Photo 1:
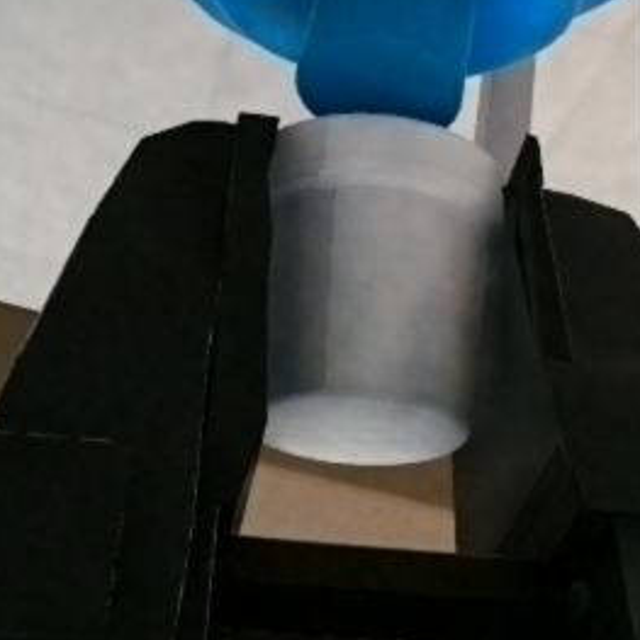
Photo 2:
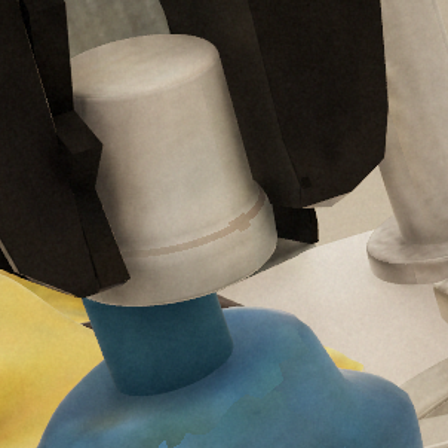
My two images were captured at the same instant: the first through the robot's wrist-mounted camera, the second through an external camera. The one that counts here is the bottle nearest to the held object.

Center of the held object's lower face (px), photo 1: (372, 181)
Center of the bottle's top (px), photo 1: (377, 95)
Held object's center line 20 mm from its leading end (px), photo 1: (359, 387)
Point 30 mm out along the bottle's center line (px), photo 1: (319, 400)
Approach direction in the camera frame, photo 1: [0.14, -0.75, 0.65]
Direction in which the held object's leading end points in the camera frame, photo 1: [0.05, -0.83, 0.56]
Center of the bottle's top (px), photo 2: (141, 274)
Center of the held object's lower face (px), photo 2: (171, 258)
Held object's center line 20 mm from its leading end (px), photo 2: (139, 96)
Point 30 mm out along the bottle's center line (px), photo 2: (58, 42)
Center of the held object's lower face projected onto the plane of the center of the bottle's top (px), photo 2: (180, 285)
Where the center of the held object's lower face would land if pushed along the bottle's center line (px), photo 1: (377, 152)

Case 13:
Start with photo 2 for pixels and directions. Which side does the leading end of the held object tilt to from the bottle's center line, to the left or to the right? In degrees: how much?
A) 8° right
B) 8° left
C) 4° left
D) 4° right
B

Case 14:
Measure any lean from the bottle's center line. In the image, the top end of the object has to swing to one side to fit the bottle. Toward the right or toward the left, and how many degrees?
Toward the left, 8°

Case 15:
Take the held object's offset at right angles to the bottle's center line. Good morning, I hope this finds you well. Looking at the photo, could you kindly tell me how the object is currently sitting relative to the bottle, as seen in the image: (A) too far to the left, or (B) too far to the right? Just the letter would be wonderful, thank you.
B

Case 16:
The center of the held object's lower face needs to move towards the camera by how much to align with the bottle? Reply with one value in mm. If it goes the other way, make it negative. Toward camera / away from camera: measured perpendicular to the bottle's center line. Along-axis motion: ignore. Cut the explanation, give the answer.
-8

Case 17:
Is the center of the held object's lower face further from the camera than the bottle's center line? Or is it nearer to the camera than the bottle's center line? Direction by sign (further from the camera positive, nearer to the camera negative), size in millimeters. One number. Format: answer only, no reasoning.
-8

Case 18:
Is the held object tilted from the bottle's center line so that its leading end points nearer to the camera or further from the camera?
Further

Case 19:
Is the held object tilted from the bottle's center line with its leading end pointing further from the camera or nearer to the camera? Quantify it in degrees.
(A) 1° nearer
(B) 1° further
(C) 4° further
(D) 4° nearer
C

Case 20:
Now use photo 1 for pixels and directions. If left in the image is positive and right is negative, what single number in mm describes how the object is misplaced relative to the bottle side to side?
-1 mm

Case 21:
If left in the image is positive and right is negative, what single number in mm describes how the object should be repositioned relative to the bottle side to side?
+1 mm

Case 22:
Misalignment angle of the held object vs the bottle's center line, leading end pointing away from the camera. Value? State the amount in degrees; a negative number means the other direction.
-6
